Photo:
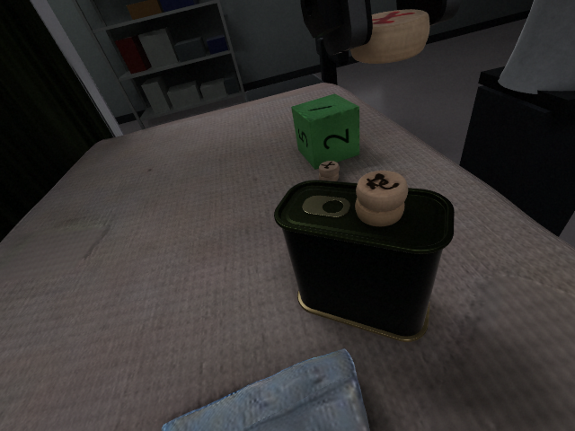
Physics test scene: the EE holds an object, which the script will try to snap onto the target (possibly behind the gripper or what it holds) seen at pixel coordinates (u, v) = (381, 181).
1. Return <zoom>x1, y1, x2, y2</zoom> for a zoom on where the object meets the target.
<zoom>230, 0, 550, 320</zoom>
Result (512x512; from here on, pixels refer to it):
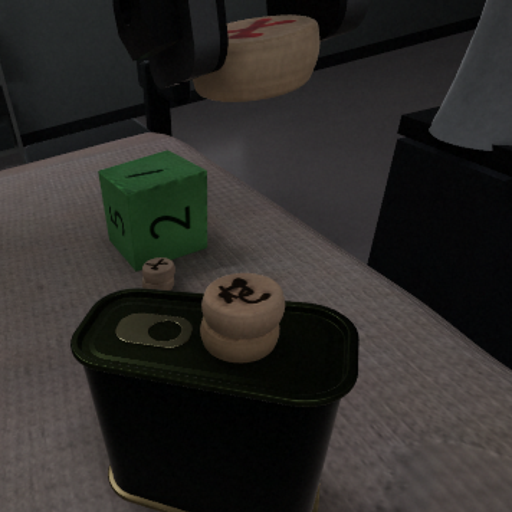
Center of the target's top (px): (242, 291)
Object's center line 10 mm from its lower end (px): (254, 29)
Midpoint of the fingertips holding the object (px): (249, 17)
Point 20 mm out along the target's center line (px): (244, 232)
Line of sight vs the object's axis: 75 degrees
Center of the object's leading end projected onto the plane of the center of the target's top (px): (242, 304)
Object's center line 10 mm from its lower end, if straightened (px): (252, 28)
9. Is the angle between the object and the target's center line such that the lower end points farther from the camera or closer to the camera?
Farther
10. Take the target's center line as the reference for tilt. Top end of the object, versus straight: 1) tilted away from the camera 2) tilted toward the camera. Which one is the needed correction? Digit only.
1
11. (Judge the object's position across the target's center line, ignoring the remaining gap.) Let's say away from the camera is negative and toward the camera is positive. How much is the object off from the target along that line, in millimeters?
+6.8 mm
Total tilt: 4 degrees
